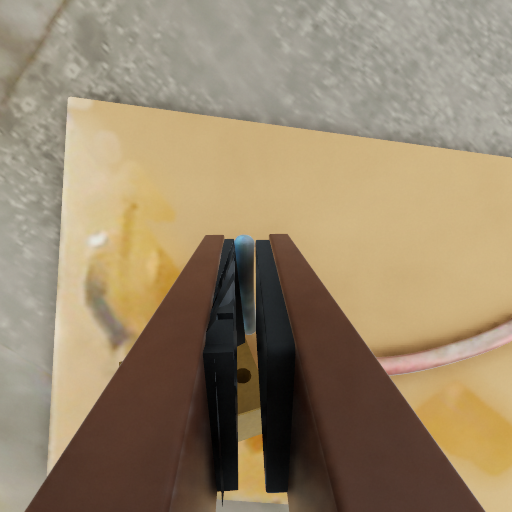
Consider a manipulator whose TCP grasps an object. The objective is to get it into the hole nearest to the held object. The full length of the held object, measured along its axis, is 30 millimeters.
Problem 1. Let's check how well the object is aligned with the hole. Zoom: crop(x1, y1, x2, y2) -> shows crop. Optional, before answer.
crop(190, 220, 390, 420)
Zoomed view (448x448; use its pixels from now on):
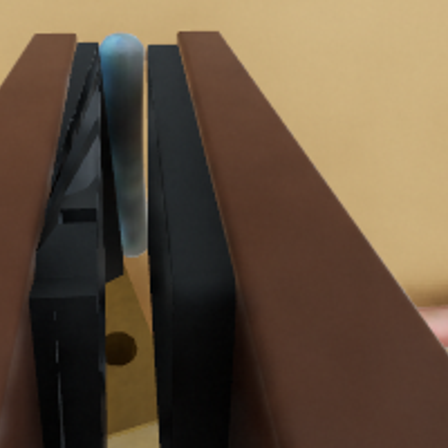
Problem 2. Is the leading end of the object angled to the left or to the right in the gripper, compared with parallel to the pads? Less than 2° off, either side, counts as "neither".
neither
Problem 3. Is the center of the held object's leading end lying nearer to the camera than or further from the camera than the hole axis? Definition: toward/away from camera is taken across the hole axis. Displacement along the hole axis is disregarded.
nearer
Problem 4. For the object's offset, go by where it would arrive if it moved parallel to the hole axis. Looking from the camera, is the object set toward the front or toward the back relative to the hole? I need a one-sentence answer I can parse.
It is set toward the front.
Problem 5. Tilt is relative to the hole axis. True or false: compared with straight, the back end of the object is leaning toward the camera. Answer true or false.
false
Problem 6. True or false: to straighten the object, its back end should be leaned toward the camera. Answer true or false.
true
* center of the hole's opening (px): (117, 348)
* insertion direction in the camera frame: [-0.10, 0.80, 0.59]
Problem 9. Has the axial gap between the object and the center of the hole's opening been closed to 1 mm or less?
no
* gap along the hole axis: 25.3 mm
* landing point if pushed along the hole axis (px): (116, 359)
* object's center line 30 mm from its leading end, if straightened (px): (159, 51)
